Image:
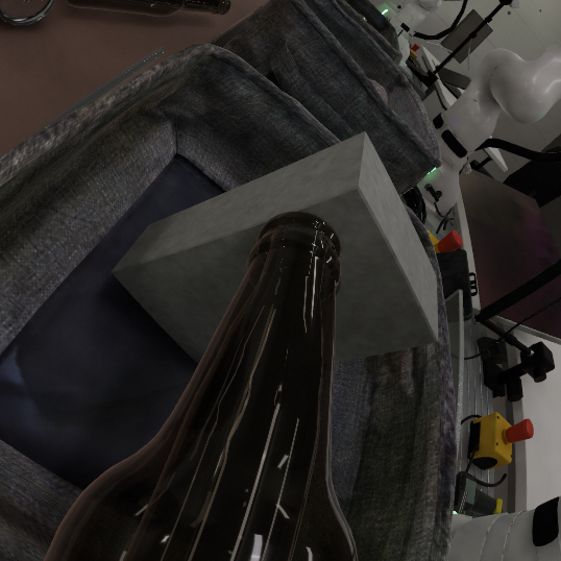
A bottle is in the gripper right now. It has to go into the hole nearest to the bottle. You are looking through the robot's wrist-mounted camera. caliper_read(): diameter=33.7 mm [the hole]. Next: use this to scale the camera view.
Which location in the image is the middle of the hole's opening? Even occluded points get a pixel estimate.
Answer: x=292, y=277
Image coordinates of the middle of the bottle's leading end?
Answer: x=300, y=241
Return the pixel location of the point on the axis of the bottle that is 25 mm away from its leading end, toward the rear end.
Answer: x=286, y=302
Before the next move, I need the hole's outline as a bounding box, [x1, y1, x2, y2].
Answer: [245, 240, 340, 309]
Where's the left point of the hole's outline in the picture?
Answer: x=245, y=262
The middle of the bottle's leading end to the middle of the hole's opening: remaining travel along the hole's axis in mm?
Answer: 1.5 mm
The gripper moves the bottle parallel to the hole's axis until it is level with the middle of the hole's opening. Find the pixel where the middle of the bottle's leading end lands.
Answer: x=301, y=238
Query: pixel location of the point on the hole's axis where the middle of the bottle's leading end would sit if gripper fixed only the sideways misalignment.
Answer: x=291, y=280
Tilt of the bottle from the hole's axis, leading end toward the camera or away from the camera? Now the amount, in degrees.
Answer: 1° away
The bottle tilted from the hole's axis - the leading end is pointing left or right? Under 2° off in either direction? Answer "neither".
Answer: Left
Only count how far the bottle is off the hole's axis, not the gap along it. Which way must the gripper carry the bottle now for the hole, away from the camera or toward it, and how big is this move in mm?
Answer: Away from the camera, 18.5 mm.
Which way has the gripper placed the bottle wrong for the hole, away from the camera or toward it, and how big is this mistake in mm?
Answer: Toward the camera, 18.5 mm.
